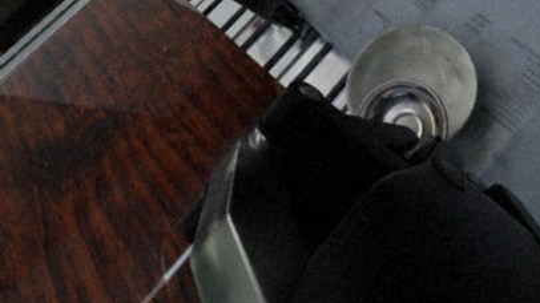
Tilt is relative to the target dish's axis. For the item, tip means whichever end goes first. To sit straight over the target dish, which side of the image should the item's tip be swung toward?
Left
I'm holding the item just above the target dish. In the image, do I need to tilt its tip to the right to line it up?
No
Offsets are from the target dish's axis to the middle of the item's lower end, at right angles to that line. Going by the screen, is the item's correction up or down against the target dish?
The correction is up on the screen.
